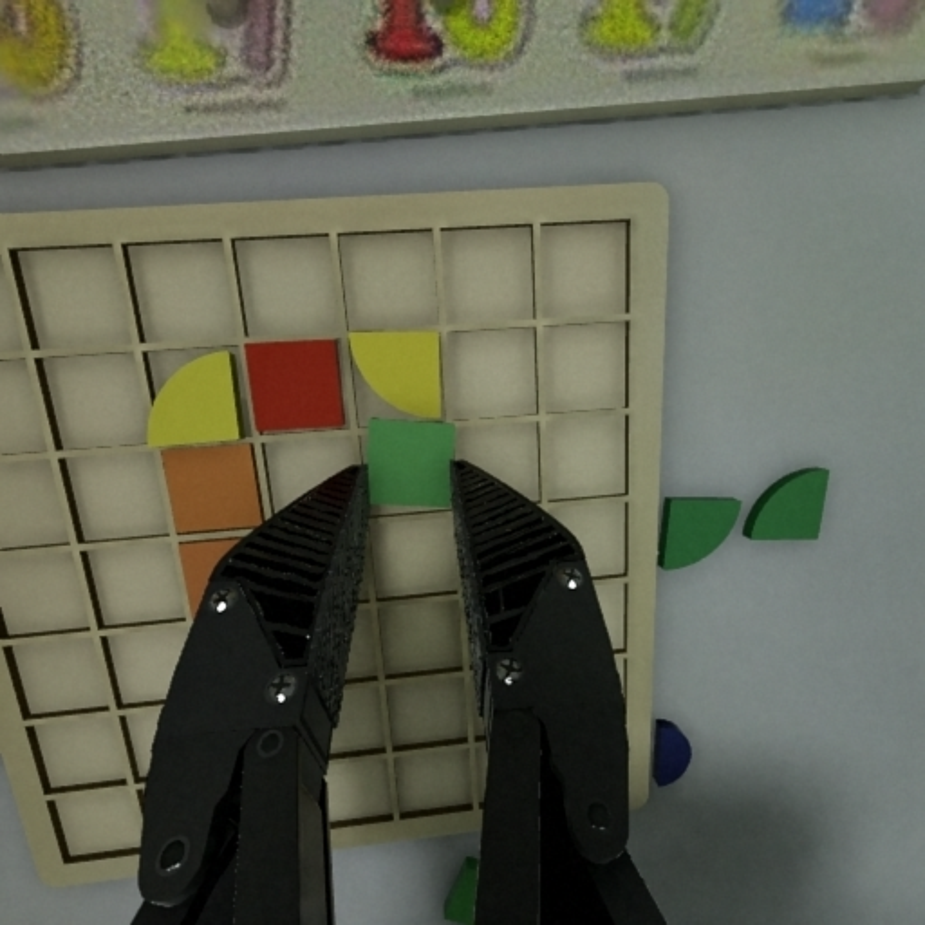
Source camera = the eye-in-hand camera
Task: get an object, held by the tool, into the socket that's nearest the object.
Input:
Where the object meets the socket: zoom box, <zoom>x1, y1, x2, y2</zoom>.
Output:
<zoom>330, 370, 520, 560</zoom>
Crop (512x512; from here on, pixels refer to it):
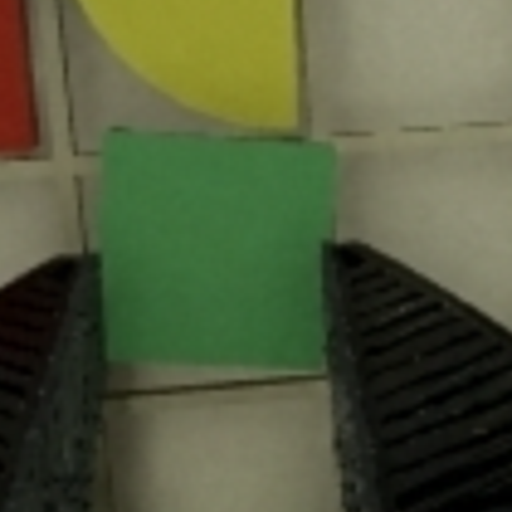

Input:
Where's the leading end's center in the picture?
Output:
[217, 247]

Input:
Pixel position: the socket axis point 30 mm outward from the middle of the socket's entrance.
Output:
[191, 344]

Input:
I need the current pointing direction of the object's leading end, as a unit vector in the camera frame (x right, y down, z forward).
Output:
[-0.06, -0.16, 0.99]

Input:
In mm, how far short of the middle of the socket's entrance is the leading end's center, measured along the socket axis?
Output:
Hard to tell when looking along the axis: probably 0 to 4 mm. A look from the side would help.

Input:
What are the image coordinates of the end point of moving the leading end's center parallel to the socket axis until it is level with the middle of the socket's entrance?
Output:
[217, 244]

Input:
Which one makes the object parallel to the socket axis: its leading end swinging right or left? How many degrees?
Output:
1° left

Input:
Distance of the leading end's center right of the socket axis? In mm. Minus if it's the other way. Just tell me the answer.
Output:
2

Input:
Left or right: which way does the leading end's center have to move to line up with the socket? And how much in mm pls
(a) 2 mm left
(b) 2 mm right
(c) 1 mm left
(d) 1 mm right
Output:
a

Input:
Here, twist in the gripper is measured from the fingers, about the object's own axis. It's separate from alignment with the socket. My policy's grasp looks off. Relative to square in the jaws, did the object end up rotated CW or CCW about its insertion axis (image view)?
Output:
CW

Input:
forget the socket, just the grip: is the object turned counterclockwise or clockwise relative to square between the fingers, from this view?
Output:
clockwise

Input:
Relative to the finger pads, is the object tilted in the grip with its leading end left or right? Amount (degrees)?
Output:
Hard to tell from this view: probably between 11° left and 17° right. I'd look again from closer, or from another side.

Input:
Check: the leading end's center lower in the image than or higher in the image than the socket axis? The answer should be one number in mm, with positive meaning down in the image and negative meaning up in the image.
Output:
-4

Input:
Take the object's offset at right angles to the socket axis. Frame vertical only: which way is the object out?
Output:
Toward the top

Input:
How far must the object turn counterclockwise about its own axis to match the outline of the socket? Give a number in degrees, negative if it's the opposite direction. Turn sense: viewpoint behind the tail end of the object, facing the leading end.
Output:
8

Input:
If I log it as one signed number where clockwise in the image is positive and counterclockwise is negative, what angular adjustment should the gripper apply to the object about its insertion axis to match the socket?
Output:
-8°
